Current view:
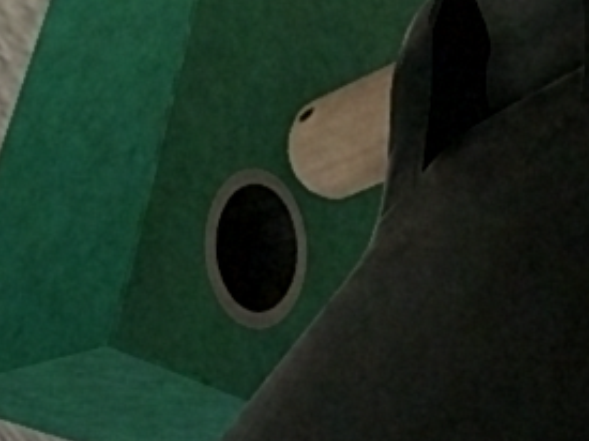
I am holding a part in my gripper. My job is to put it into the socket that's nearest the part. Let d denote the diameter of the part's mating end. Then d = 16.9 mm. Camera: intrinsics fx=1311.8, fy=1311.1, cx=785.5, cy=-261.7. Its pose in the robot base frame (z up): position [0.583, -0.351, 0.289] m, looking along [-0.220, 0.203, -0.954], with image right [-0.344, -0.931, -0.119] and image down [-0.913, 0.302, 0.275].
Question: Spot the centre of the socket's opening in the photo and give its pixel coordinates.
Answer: (258,246)

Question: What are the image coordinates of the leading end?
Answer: (324,151)

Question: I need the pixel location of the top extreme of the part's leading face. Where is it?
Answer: (312,104)

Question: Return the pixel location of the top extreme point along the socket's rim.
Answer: (248,183)

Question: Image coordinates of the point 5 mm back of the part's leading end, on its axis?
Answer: (344,142)

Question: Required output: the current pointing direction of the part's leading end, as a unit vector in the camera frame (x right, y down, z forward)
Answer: [-0.81, 0.43, 0.40]

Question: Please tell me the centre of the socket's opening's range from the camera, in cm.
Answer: 26.4 cm

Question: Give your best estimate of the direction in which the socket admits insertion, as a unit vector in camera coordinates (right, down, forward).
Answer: [-0.93, 0.30, 0.20]

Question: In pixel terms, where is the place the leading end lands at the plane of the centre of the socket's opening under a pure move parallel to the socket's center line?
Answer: (222,179)

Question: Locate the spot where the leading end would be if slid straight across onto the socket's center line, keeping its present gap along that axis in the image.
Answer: (359,220)

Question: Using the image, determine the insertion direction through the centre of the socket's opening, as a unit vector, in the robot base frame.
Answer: [0.00, 1.00, 0.00]

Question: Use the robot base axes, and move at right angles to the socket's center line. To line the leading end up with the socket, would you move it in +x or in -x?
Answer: -x

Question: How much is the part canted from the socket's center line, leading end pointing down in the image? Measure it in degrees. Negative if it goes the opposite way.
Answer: 6

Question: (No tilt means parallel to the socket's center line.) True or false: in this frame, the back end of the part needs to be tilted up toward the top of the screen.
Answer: False

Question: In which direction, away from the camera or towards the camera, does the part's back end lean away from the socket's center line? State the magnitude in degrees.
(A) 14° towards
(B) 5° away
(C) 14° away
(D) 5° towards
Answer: A

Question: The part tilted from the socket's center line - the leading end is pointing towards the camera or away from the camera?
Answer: Away

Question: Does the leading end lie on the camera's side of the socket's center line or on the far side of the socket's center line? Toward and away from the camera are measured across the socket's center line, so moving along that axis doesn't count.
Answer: Camera's side

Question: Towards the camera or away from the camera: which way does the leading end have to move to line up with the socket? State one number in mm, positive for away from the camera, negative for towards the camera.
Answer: 7

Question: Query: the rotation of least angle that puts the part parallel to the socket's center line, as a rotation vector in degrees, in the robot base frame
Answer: [10, 0, -12]

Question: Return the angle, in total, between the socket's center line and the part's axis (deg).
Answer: 15°
